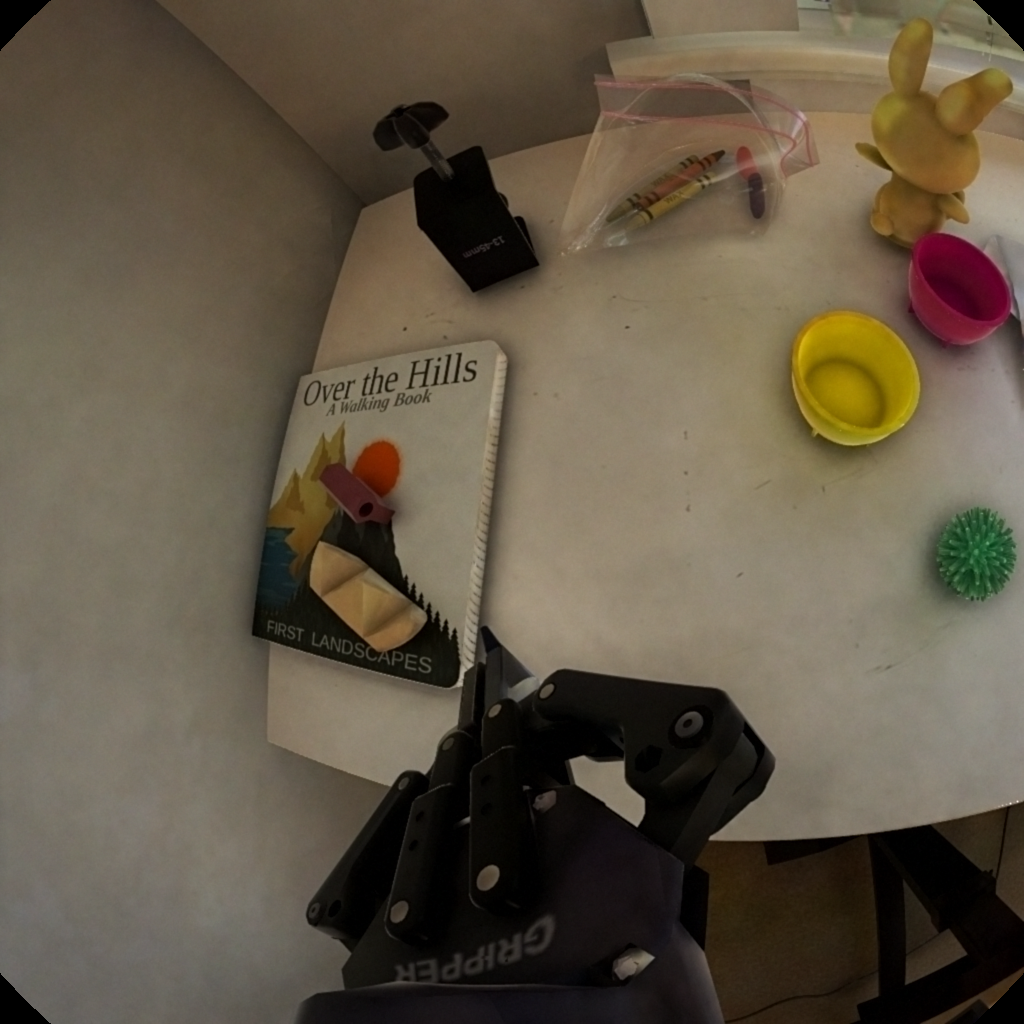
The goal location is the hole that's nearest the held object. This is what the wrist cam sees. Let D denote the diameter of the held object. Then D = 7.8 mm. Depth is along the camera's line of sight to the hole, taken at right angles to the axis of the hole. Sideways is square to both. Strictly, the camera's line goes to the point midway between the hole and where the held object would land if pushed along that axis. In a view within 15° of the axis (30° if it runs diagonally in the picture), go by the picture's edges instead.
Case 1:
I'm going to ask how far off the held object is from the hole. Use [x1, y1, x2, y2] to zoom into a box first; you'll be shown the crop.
[280, 460, 520, 700]
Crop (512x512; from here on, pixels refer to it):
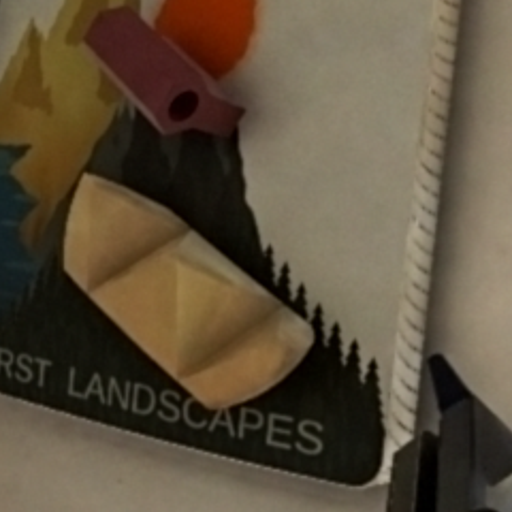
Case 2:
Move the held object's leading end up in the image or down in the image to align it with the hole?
up
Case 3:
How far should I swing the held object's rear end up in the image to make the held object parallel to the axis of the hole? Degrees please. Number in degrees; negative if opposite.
19
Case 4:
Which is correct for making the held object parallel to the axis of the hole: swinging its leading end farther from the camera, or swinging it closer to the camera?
closer
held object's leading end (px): [434, 357]
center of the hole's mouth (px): [183, 106]
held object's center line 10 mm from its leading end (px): [454, 399]
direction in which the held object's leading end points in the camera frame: [-0.40, -0.64, 0.66]
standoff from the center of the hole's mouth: 86.6 mm
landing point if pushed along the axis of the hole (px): [177, 112]
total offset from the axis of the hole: 2.0 mm
